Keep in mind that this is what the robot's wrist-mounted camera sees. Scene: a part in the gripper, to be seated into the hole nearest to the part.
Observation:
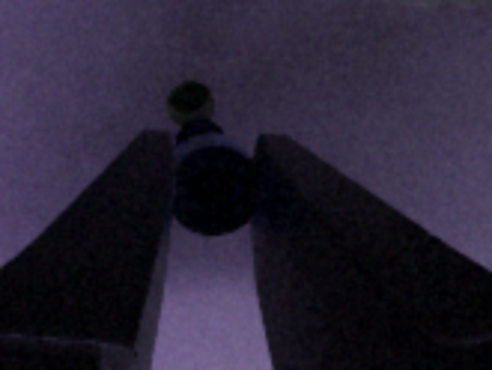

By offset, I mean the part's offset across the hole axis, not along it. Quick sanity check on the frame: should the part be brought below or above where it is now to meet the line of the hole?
Above
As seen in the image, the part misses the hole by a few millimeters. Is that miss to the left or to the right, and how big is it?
To the right, 1 mm
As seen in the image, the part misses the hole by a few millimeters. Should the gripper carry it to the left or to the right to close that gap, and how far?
To the left, 1 mm
